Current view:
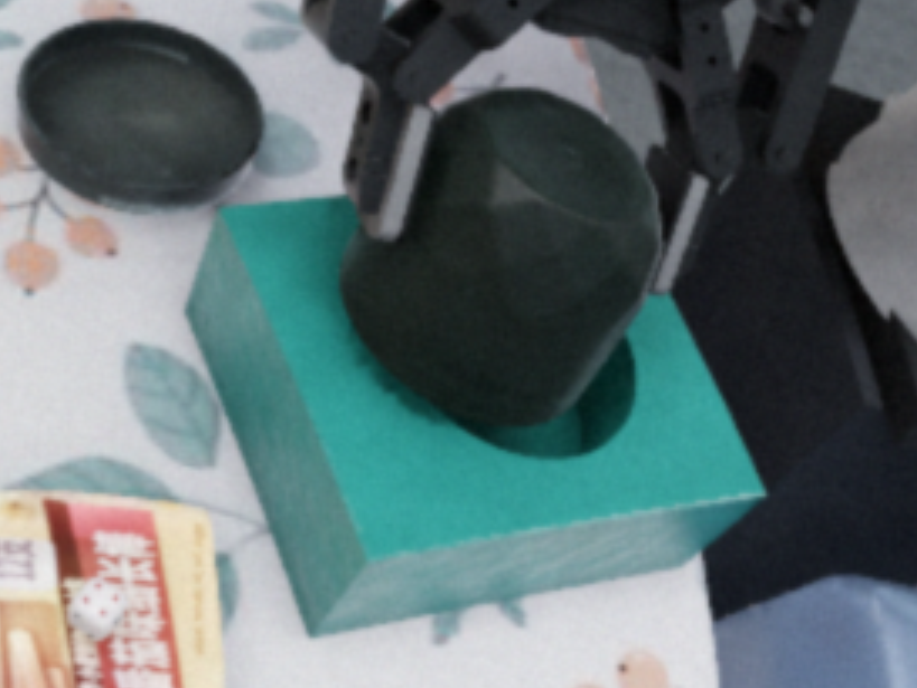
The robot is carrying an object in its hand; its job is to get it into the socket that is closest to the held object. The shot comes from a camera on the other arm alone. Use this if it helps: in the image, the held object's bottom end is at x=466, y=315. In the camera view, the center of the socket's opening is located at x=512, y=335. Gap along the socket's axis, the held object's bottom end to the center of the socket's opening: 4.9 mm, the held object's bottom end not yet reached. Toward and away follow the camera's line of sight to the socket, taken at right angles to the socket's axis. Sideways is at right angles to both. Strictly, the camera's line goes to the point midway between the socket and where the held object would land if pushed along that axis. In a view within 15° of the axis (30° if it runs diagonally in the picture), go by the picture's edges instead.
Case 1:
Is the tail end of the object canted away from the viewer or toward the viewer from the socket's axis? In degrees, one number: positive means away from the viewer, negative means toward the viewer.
5.7
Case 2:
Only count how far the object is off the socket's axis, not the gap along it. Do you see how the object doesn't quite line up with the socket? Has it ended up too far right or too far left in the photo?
It's ended up too far left.
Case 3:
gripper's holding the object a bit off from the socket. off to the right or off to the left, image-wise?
to the left
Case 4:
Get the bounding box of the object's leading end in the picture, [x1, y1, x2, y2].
[339, 215, 585, 427]
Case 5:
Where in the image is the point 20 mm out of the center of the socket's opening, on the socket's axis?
x=539, y=297
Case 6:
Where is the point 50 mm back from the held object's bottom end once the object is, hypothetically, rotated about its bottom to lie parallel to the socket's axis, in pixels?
x=534, y=208
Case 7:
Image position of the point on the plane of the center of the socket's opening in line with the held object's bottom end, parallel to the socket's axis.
x=460, y=325
